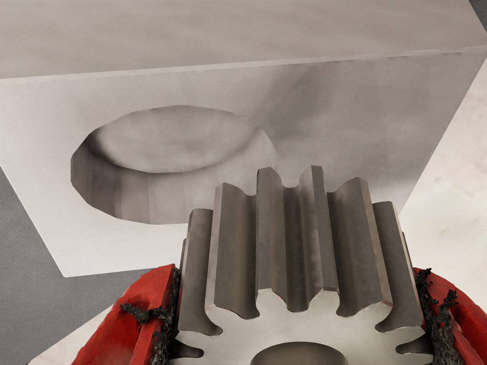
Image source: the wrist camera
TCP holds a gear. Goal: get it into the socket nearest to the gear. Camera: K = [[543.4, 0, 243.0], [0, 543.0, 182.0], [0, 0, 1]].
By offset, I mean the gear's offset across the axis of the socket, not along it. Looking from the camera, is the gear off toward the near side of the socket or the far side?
Far side

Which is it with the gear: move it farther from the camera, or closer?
Move it closer to the camera, 1.2 mm.

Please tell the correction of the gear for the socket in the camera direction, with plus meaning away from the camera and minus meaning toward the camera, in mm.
-1.2 mm

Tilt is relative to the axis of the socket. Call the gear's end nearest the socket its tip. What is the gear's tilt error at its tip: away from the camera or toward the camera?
The tip is off by 15° away from the camera.

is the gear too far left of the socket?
no

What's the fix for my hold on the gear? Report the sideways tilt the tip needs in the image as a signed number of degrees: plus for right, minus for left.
-8°
